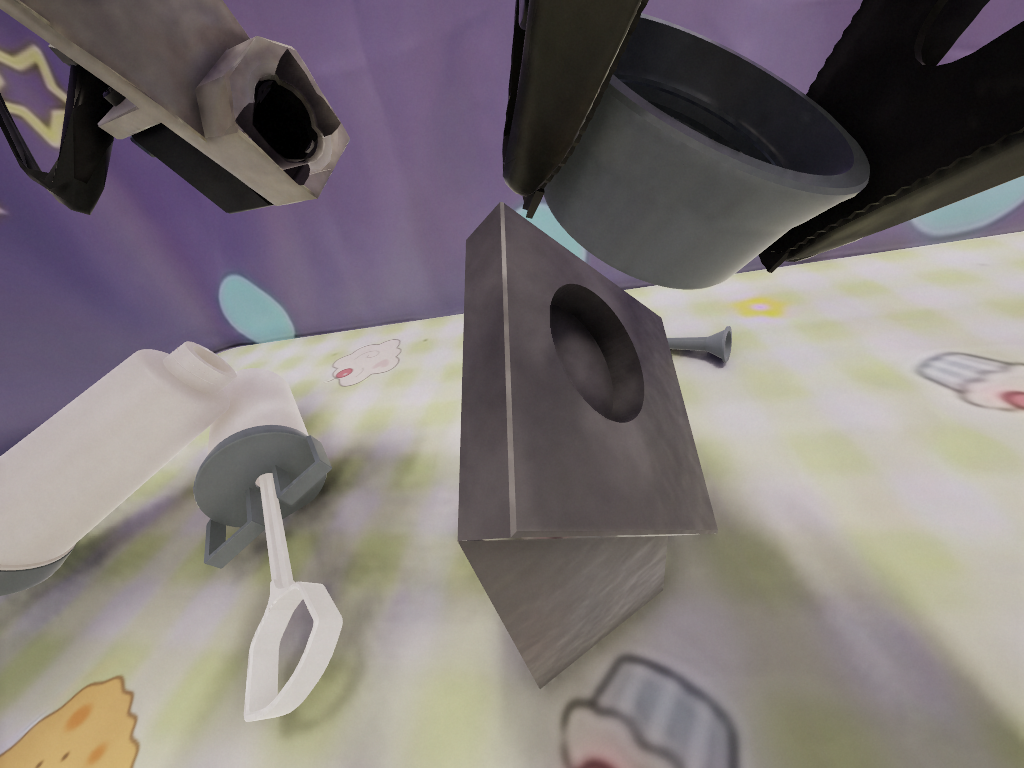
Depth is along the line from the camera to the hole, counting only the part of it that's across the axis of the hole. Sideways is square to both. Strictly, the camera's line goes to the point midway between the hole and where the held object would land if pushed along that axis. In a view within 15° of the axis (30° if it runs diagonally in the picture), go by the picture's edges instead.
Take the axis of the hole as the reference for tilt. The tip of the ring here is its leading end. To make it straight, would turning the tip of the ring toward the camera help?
Yes
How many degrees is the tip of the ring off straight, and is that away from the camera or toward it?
18°, away from the camera
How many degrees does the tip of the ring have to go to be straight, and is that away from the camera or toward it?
18°, toward the camera
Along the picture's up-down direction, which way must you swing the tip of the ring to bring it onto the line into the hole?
Upward
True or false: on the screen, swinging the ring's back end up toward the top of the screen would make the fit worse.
True
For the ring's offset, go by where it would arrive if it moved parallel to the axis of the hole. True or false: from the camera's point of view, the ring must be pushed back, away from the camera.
True
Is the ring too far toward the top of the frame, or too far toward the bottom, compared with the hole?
Too far toward the top
